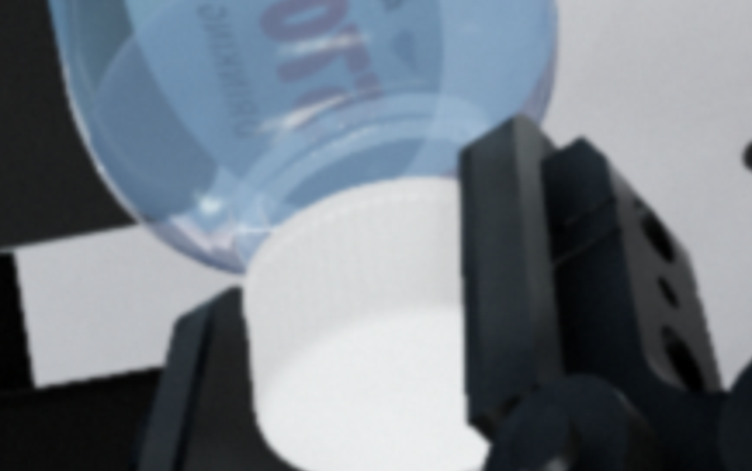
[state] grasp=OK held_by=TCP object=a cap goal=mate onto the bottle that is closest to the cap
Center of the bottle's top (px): [378, 210]
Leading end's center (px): [397, 278]
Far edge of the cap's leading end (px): [423, 360]
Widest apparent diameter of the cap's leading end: 307 px
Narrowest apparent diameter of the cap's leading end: 184 px
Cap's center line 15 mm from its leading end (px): [419, 406]
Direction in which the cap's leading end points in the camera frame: [-0.16, -0.65, 0.75]
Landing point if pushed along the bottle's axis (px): [371, 204]
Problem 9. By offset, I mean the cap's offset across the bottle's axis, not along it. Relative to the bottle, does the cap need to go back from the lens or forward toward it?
Back from the lens, 2 mm.
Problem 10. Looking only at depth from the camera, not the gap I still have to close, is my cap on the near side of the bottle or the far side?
It's on the near side.
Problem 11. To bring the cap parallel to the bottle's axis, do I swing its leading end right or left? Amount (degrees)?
Left, 8.2°
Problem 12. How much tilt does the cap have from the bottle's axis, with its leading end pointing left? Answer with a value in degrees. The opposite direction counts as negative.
-8.2
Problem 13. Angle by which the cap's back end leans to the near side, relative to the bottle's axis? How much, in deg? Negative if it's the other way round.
+10.0
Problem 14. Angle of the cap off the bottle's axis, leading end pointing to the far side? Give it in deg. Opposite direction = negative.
+10.0
